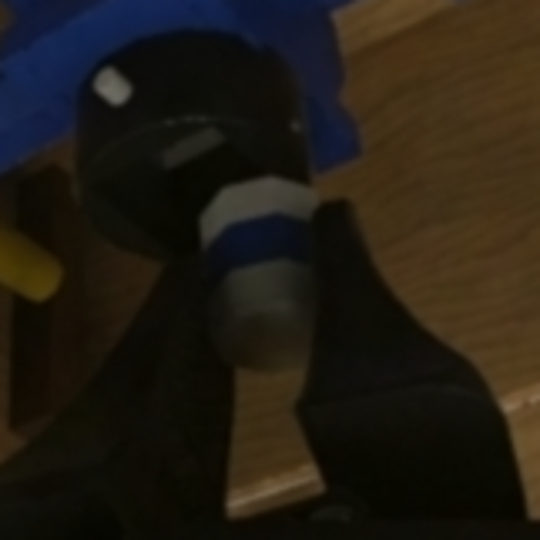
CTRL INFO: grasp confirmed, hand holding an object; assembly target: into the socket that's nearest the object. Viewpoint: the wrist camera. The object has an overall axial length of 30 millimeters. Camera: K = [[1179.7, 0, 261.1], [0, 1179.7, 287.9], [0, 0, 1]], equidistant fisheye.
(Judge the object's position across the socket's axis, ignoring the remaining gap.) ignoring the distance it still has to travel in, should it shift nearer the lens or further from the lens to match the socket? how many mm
further from the lens, 1.8 mm

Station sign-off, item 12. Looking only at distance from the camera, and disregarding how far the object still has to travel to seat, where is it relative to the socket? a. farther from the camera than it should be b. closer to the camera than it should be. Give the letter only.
b

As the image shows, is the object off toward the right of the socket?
Yes

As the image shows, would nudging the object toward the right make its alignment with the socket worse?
Yes

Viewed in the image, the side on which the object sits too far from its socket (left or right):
Right
